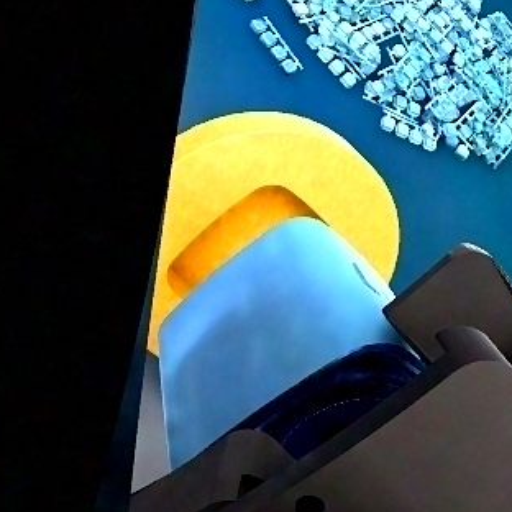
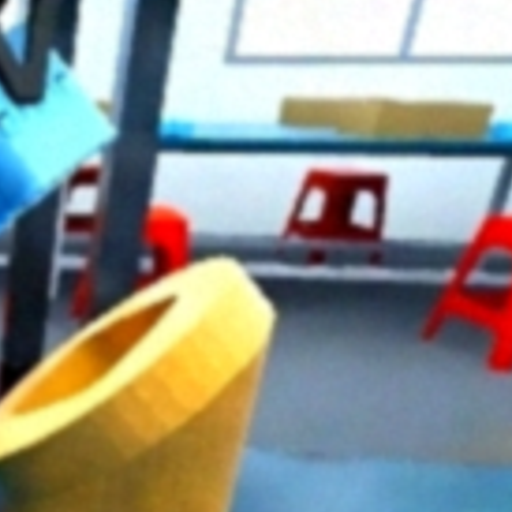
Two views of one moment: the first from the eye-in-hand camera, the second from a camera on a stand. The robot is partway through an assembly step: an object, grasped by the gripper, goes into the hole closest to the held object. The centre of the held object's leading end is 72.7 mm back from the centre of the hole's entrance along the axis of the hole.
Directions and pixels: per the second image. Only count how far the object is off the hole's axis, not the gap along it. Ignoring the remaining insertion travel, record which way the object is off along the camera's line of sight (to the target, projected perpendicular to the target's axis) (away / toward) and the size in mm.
Away, 9 mm

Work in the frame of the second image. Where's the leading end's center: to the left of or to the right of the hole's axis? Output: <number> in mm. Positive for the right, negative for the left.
26

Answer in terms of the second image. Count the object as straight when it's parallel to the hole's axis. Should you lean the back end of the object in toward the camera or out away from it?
toward

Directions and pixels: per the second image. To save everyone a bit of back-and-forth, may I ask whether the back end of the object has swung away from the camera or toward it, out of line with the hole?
Away

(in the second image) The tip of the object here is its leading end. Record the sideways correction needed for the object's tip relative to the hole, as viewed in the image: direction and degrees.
Right, 2°

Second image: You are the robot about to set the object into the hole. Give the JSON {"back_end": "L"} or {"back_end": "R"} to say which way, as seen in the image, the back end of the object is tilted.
{"back_end": "R"}
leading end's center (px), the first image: (285, 328)
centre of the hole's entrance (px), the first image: (262, 271)
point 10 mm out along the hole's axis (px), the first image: (267, 283)
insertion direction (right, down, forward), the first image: [-0.20, -0.42, 0.89]
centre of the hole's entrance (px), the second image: (89, 358)
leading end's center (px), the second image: (34, 201)
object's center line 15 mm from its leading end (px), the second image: (15, 175)
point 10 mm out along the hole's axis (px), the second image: (75, 342)
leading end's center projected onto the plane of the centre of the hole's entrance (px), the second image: (133, 320)
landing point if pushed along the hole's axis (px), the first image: (243, 227)
